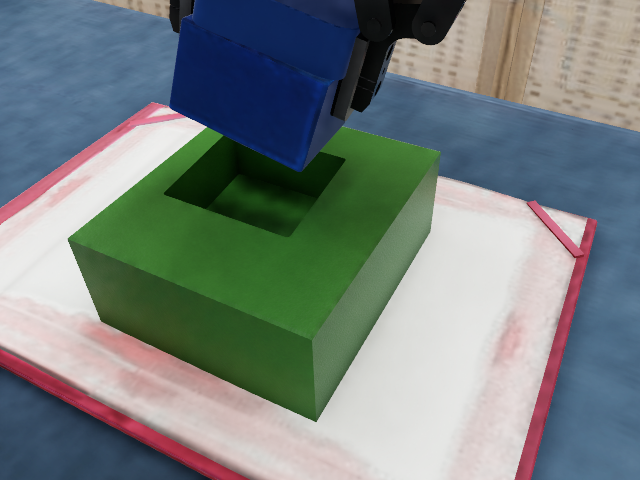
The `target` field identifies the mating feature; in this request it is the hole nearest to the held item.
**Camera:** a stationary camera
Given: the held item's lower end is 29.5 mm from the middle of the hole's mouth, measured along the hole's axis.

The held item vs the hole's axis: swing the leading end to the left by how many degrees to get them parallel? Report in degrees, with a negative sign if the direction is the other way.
-18
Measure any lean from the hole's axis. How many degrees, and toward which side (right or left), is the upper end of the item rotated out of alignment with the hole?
18° to the right
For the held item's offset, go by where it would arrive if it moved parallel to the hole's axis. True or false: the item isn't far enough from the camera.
False
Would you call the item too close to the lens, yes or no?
No
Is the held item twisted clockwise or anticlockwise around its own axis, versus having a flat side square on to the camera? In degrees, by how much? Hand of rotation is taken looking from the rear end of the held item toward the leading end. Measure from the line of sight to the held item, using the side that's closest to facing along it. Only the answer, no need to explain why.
clockwise, 22°
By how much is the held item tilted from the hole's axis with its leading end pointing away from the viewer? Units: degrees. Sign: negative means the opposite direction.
-2
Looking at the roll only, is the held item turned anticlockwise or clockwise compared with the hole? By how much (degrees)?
anticlockwise, 3°
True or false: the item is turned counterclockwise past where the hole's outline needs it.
True
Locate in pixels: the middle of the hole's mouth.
(257, 176)
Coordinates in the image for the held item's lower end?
(262, 117)
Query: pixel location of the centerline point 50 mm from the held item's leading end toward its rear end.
(290, 3)
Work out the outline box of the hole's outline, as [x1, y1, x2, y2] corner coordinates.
[156, 127, 353, 237]
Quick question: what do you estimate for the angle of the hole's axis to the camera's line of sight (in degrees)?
54°
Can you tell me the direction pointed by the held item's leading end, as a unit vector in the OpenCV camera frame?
[-0.27, 0.76, 0.58]
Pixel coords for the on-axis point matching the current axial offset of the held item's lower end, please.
(250, 120)
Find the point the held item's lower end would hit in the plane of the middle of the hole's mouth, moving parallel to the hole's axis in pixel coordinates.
(267, 172)
